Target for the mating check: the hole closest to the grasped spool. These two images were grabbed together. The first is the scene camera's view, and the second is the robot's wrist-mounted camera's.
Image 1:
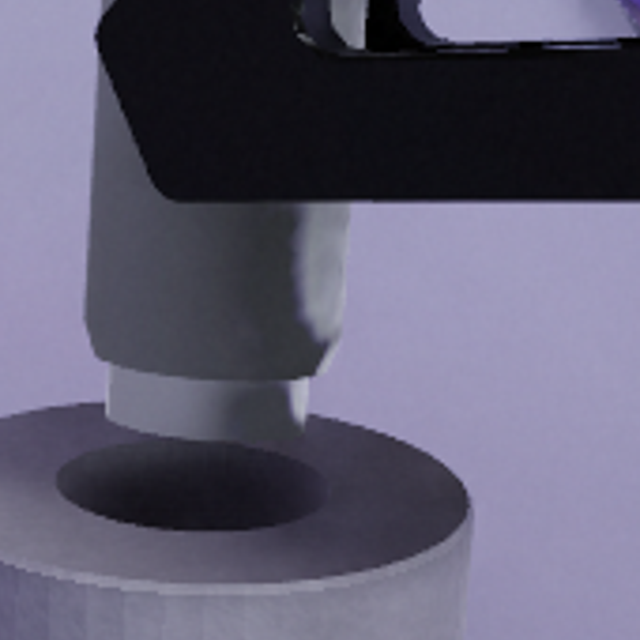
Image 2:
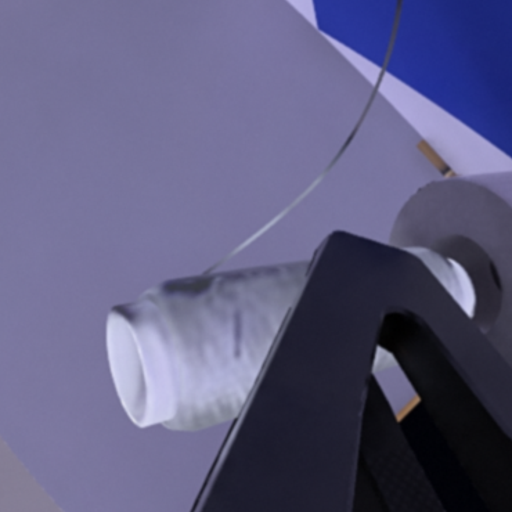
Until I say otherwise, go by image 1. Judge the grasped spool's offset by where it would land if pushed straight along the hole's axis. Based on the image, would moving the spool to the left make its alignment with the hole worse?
No
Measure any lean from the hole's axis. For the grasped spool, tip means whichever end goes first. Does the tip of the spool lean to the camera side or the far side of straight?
It leans to the camera side, by 7.2°.
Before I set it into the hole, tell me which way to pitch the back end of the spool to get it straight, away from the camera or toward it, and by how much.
Toward the camera by 7.2°
